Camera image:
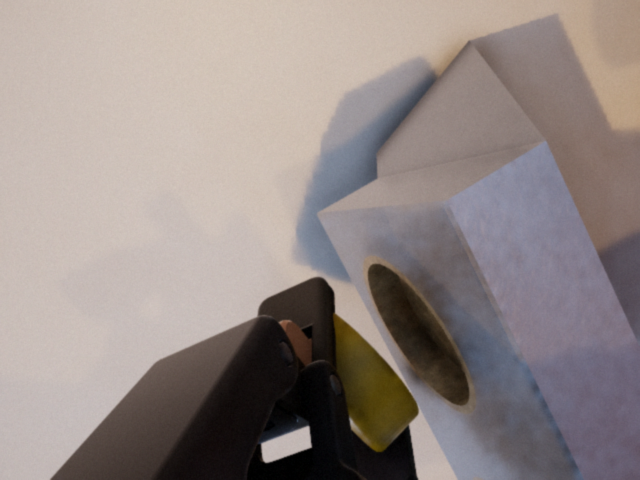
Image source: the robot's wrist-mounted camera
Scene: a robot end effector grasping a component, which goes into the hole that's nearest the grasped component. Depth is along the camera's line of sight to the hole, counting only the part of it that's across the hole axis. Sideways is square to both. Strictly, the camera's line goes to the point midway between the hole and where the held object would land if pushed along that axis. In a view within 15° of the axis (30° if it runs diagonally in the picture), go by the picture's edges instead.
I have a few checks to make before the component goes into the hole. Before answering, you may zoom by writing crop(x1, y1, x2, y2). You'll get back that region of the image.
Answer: crop(250, 180, 550, 480)
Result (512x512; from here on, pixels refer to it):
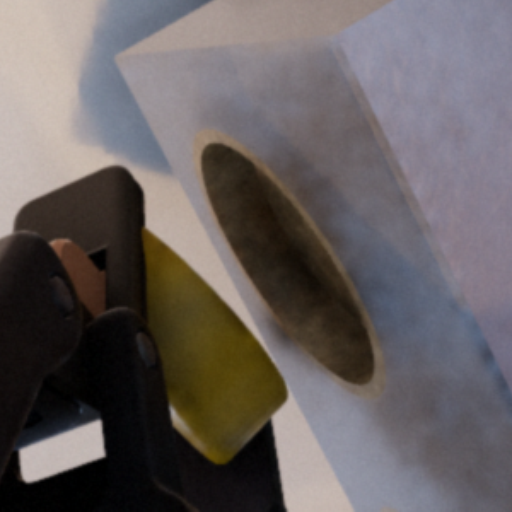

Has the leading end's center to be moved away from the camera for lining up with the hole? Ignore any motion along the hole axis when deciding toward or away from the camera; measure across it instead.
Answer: No

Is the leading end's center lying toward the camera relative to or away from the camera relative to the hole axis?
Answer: Away

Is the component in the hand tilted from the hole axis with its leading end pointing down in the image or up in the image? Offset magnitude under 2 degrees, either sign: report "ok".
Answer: Up

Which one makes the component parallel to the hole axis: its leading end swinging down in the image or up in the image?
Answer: Down

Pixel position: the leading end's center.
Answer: (199, 300)

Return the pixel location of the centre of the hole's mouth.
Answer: (280, 263)

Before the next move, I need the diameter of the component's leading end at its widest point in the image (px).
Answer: 258 px

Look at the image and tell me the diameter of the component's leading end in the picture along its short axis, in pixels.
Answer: 39 px

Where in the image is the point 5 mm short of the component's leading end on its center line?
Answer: (178, 321)

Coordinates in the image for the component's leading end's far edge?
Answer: (185, 310)

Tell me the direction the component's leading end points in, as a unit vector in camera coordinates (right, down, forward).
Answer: [0.73, -0.64, 0.23]

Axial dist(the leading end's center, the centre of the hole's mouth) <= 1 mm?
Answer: No

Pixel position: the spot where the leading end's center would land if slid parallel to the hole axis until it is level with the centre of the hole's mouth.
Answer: (252, 266)
